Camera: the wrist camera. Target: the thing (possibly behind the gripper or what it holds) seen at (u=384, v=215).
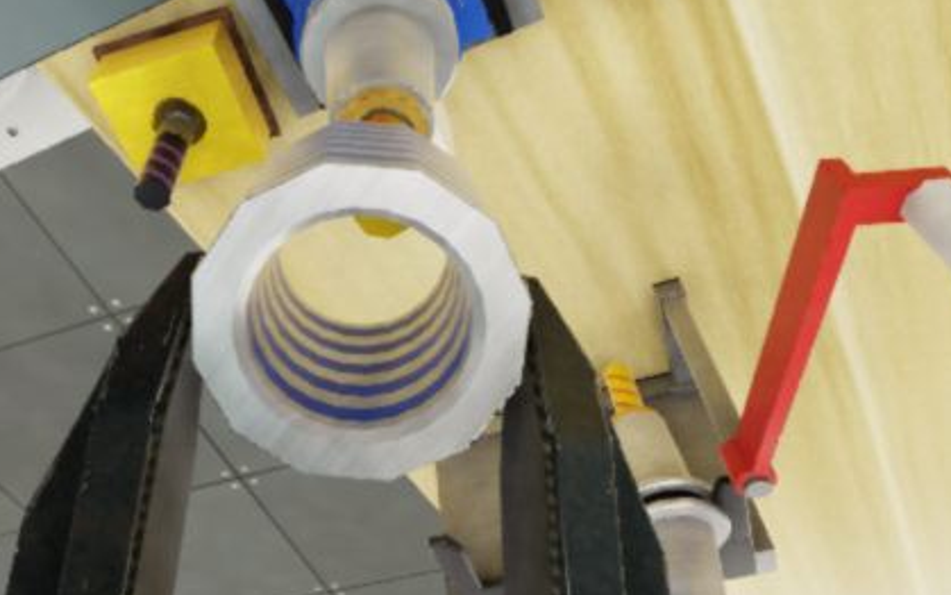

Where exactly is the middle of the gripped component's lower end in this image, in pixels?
[363, 243]
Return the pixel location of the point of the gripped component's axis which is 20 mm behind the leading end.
[361, 276]
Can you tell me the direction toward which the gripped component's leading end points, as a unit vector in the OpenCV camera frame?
[0.01, -0.30, 0.96]
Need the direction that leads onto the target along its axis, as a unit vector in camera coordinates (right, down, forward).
[0.00, -0.62, 0.78]
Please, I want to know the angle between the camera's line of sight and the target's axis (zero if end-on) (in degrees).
35
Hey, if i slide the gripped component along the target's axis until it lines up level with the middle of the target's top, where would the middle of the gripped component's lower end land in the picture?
[363, 214]
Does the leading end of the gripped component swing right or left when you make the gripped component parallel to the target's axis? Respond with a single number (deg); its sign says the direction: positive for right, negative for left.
0
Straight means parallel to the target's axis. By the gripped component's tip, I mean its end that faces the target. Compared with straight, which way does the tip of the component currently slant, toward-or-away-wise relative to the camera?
Away from the camera
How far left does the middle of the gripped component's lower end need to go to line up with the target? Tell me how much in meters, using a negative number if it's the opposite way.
-0.0042
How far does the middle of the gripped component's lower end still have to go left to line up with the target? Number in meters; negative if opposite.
-0.0042
